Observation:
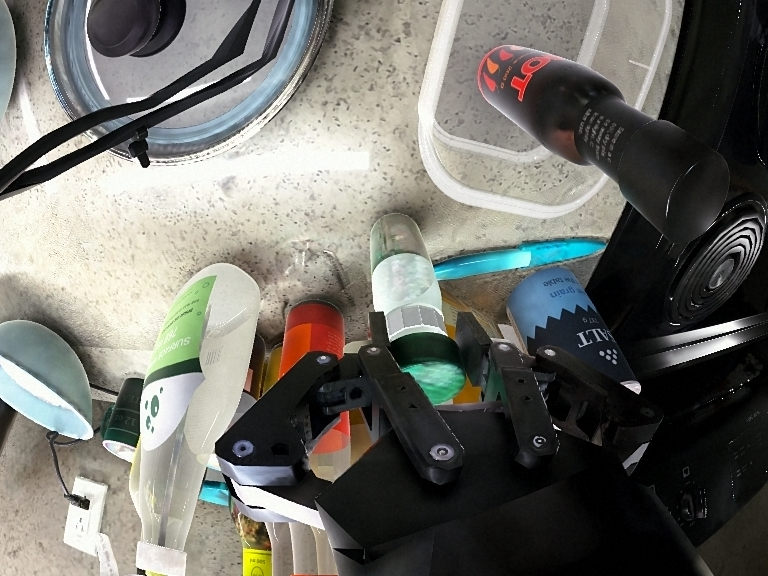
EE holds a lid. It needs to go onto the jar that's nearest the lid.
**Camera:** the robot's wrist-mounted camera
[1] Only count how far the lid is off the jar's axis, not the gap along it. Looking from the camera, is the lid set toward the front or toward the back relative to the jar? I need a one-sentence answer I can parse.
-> It is set toward the front.
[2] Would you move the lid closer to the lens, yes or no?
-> No
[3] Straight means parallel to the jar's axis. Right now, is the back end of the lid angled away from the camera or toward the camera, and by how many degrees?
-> Toward the camera, 3.0 degrees
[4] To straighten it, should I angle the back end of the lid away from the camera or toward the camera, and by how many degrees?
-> Away from the camera, 3.0 degrees
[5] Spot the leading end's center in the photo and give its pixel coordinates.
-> [419, 358]
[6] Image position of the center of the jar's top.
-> [416, 346]
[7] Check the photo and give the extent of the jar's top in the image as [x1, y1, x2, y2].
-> [383, 324, 448, 364]
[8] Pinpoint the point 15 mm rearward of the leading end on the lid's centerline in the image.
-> [423, 383]
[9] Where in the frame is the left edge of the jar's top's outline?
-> [383, 352]
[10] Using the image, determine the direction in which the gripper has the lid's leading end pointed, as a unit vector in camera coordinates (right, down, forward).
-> [-0.07, -0.65, 0.76]
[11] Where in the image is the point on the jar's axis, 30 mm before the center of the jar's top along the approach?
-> [425, 393]
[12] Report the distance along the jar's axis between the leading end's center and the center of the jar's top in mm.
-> 13.9 mm
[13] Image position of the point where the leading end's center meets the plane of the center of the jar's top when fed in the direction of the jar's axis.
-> [415, 337]
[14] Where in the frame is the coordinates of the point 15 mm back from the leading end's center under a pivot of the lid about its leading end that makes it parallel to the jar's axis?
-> [424, 384]
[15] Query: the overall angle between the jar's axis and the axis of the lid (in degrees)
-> 3.1°
